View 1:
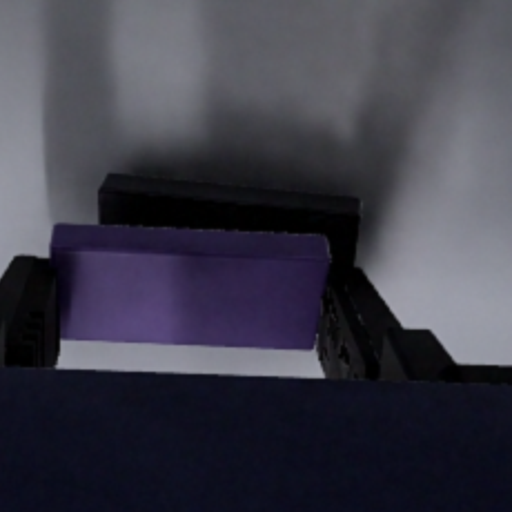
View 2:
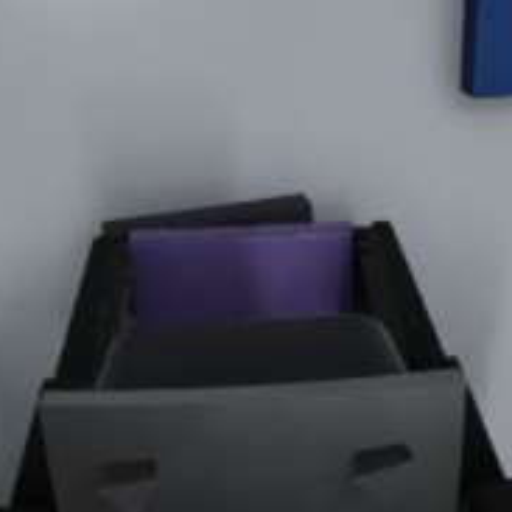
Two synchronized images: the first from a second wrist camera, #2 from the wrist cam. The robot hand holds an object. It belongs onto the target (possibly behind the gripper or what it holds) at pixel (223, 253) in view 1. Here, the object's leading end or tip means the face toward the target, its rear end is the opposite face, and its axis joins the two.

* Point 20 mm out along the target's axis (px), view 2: (231, 310)
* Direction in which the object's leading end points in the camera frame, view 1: [0.02, -0.66, 0.75]
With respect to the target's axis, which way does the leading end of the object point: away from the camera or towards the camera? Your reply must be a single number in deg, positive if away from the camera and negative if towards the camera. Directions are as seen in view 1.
-4
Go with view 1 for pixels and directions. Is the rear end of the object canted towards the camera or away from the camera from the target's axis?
Away
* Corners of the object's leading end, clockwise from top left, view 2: (130, 229), (353, 219), (353, 311), (139, 321)
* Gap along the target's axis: 7 mm
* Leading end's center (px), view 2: (244, 272)
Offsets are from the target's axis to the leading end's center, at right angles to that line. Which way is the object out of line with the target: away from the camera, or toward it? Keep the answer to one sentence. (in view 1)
It is out of line away from the camera.
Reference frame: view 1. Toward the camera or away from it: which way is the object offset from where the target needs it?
Away
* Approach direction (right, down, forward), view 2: [-0.21, -0.27, 0.94]
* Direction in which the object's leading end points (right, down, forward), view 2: [-0.03, -0.19, 0.98]
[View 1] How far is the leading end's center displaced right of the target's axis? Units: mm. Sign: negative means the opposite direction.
-5
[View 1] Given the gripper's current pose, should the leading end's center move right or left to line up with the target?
Right
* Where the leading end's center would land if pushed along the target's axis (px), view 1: (193, 252)
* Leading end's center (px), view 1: (186, 274)
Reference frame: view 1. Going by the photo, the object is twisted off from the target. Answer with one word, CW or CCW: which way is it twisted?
CW
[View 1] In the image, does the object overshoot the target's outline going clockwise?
Yes.
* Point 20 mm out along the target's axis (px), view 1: (204, 322)
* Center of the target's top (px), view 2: (213, 262)
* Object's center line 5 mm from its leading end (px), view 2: (245, 282)
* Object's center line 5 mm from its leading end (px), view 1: (186, 294)
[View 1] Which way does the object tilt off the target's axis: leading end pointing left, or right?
Left
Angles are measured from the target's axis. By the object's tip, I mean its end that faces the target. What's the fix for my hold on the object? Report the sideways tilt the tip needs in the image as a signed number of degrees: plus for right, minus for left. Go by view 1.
11°
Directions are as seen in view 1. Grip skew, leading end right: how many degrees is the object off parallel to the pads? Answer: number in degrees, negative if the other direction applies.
0
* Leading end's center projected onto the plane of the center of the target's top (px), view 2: (237, 257)
